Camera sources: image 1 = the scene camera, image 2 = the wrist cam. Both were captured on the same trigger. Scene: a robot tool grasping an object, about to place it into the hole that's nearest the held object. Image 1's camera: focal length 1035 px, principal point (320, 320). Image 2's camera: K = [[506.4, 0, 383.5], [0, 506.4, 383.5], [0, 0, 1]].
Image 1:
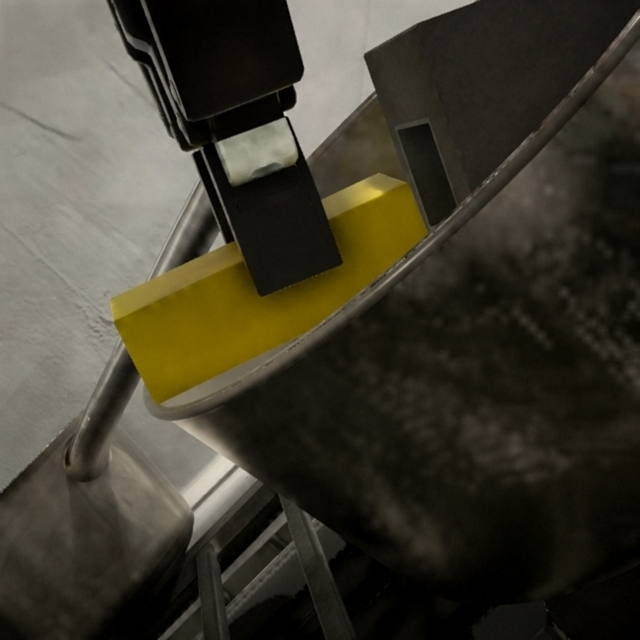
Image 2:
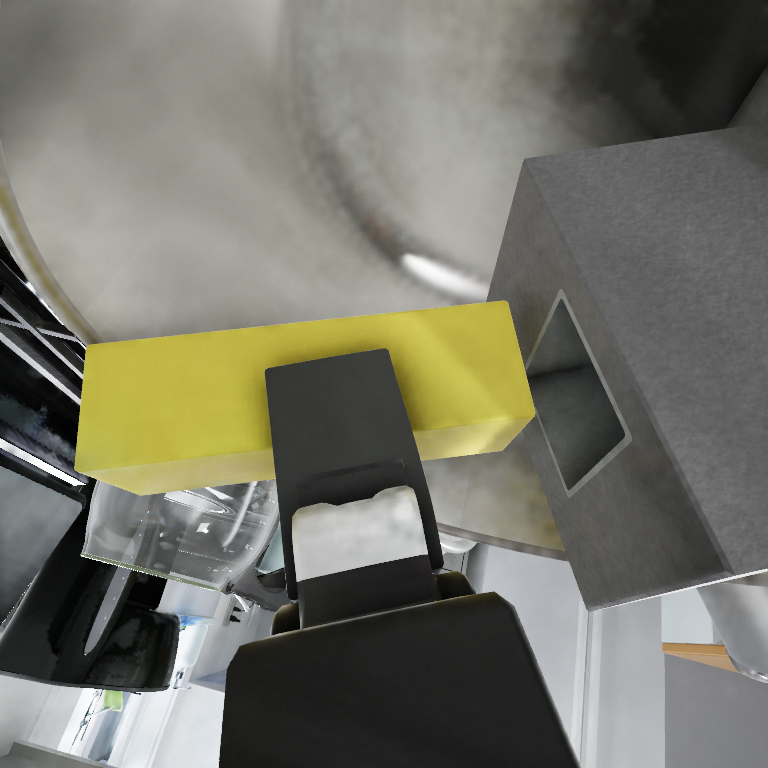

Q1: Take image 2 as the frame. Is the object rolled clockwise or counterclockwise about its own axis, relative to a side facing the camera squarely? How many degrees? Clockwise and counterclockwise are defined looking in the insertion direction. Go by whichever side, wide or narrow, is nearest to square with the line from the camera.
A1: counterclockwise, 20°

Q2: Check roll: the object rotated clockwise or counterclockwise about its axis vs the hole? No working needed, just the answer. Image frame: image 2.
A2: clockwise

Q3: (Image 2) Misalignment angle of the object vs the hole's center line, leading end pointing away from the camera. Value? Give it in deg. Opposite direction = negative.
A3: -1

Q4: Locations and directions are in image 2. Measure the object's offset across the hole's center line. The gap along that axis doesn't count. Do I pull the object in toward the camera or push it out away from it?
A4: Pull it in toward the camera, 5.3 mm.

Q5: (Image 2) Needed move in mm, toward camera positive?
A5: 5.3 mm

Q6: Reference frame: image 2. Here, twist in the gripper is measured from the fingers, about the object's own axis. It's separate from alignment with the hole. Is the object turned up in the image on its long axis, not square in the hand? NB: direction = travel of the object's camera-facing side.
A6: no

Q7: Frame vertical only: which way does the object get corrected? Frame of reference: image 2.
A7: Toward the bottom

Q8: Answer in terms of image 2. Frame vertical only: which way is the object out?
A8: Toward the top

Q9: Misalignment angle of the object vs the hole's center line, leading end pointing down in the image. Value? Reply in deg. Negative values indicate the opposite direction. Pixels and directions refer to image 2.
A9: 4

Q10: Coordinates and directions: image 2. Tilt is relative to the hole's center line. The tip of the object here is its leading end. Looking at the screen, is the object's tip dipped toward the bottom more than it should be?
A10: Yes

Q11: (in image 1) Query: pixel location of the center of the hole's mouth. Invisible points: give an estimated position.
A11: (429, 178)

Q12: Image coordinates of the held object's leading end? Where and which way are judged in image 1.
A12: (409, 218)

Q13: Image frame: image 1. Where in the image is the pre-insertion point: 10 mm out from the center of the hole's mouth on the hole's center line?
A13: (395, 191)

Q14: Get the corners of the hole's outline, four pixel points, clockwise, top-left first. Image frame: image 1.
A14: (396, 130), (428, 122), (465, 230), (430, 226)

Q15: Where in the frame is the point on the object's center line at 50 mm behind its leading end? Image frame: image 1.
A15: (238, 299)

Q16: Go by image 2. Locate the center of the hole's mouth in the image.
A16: (565, 400)

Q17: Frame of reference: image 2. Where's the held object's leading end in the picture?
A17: (505, 380)

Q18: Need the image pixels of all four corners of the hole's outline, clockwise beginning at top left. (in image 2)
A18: (561, 296), (626, 435), (568, 491), (523, 376)

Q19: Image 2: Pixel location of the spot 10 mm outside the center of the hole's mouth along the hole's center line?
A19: (517, 409)

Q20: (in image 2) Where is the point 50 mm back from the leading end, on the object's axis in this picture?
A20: (266, 408)

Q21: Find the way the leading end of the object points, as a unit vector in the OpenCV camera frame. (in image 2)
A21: [0.99, -0.11, 0.06]

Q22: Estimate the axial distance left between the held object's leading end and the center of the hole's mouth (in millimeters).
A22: 9.3 mm

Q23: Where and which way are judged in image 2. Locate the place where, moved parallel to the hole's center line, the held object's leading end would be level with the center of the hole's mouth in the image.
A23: (548, 372)

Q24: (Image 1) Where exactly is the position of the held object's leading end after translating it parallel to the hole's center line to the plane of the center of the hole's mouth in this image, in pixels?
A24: (441, 206)

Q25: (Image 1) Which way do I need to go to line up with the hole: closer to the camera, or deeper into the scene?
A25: Deeper into the scene.

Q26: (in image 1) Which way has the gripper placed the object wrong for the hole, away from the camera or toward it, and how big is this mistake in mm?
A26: Toward the camera, 1.4 mm.
